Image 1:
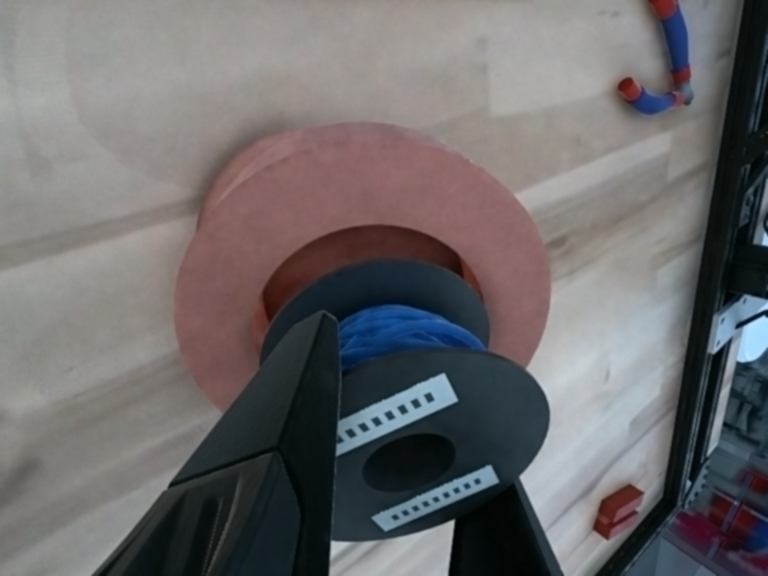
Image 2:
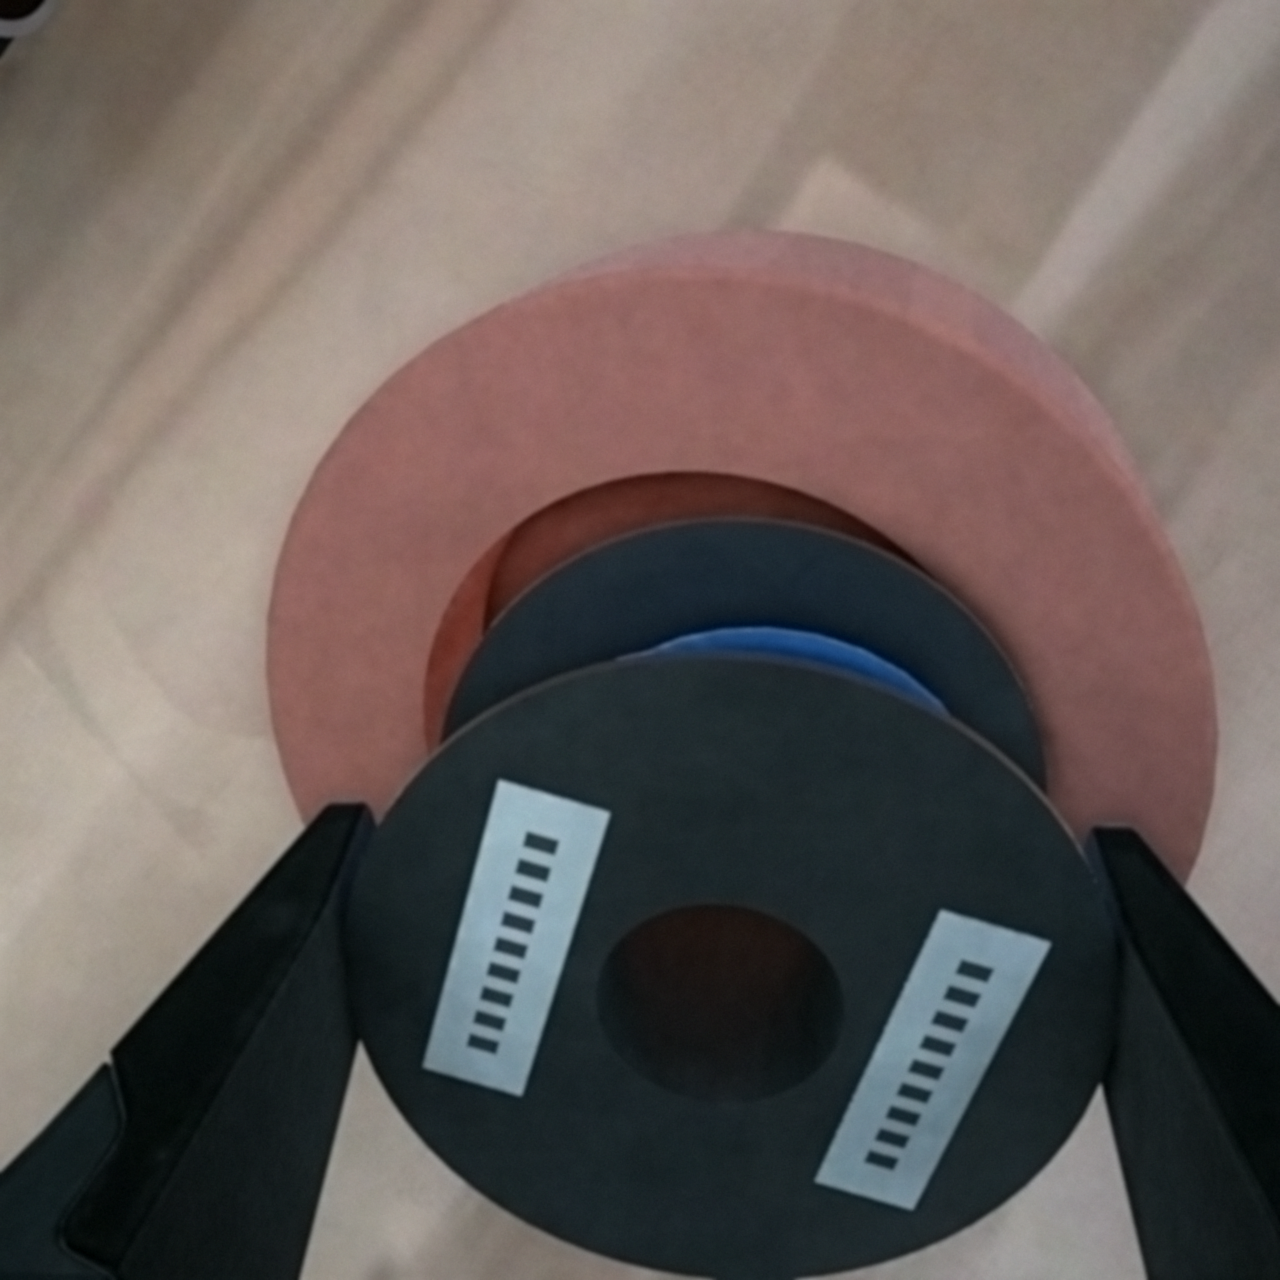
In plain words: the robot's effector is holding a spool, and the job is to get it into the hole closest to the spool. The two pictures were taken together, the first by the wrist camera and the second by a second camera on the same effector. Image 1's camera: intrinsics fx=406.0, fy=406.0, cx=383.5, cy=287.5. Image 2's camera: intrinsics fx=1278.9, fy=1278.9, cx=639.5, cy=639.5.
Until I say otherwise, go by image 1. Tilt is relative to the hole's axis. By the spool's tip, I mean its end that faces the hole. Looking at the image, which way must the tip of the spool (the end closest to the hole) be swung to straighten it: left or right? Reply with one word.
right
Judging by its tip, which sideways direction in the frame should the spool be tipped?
Right
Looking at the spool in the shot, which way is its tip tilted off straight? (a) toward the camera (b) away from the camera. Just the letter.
a
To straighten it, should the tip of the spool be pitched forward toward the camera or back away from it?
The tip should be pitched back away from the camera.
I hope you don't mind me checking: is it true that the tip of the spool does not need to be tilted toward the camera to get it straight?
Yes
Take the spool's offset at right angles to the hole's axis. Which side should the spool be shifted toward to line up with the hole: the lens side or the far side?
the lens side
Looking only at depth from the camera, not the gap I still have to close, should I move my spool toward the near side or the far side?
Toward the near side.
